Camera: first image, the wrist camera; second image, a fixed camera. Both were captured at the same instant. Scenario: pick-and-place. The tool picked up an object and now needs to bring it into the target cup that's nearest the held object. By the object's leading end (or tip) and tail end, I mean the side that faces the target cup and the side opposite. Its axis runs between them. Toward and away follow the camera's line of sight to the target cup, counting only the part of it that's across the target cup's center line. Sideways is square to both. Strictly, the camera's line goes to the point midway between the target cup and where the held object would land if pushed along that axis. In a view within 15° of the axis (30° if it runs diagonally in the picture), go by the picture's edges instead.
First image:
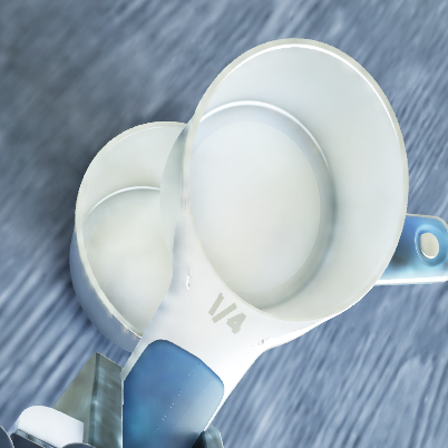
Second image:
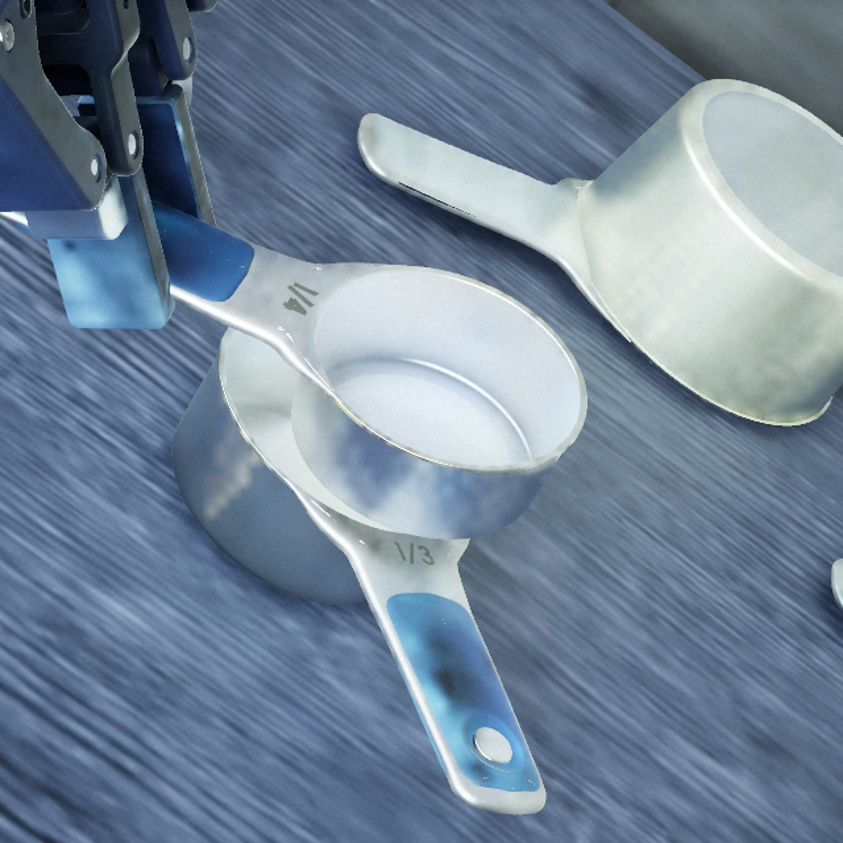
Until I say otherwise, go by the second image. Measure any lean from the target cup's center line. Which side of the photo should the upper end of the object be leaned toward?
The right.
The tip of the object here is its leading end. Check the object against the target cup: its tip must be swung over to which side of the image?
Left
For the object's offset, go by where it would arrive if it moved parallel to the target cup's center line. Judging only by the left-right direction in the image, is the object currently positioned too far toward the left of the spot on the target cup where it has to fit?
No
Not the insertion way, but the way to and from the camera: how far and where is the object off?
6.7 mm too close to the camera
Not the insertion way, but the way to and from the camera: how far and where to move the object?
6.7 mm farther from the camera
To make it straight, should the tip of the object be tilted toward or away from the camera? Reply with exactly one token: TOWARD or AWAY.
TOWARD
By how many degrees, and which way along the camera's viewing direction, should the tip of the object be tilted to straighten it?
8° toward the camera
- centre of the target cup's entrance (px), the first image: (193, 239)
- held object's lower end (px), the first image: (251, 210)
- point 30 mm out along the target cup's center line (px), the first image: (250, 187)
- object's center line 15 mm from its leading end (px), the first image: (281, 199)
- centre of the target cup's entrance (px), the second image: (352, 418)
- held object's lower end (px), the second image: (413, 449)
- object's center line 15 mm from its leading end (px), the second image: (434, 398)
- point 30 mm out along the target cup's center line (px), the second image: (427, 325)
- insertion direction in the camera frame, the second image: [-0.53, 0.64, 0.55]
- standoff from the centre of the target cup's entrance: 8.2 mm
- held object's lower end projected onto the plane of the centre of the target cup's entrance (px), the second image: (393, 473)
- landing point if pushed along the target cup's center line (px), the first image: (236, 223)
